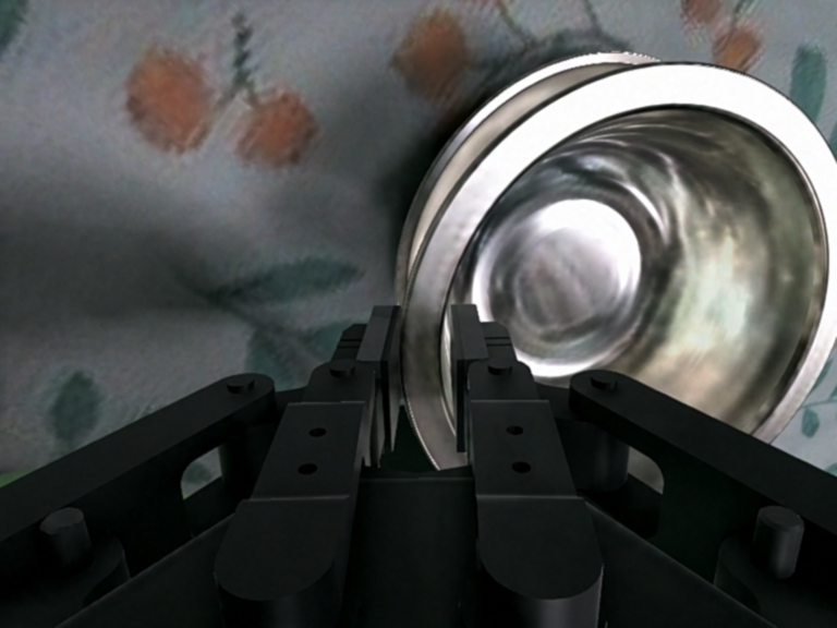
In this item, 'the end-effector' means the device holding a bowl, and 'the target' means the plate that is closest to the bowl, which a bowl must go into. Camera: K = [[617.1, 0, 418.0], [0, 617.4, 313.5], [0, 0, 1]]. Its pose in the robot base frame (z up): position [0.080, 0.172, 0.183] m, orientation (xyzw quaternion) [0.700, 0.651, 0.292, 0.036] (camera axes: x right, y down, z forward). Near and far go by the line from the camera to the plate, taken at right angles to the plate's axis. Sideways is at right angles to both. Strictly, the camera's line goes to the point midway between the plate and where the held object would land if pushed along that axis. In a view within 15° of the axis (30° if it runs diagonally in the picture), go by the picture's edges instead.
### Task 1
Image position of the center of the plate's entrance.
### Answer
[580, 262]
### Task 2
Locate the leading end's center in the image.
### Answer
[565, 281]
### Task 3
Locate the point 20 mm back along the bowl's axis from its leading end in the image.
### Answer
[596, 300]
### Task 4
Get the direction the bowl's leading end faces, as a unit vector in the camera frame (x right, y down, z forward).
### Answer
[-0.25, -0.34, 0.91]
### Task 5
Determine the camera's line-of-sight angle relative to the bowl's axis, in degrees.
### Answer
32.7
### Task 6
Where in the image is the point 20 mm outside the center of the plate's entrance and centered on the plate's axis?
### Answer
[615, 284]
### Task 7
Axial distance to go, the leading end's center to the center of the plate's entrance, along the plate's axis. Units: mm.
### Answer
11.3 mm
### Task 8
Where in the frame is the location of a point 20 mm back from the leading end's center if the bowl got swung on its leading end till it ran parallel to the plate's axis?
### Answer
[602, 306]
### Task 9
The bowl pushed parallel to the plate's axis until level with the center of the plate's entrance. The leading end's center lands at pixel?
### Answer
[547, 268]
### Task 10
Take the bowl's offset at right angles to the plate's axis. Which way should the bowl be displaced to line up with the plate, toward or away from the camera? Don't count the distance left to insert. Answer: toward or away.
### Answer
away
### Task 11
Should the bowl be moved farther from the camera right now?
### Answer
Yes
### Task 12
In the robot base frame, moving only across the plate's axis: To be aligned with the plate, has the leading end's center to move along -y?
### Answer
No
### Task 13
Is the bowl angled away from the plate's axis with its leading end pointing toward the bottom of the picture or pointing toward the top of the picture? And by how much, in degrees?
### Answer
1.4° down
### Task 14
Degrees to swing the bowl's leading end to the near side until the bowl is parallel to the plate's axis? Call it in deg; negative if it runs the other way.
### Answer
9.4
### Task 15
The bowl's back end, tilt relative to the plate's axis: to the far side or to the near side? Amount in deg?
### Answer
9.4° to the near side
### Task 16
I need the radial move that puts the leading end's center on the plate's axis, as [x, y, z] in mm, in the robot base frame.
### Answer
[-0.5, 13.5, 0.0]
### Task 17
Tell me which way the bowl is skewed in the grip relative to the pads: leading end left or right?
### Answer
Left
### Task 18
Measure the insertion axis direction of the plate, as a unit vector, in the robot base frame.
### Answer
[0.00, 0.00, -1.00]
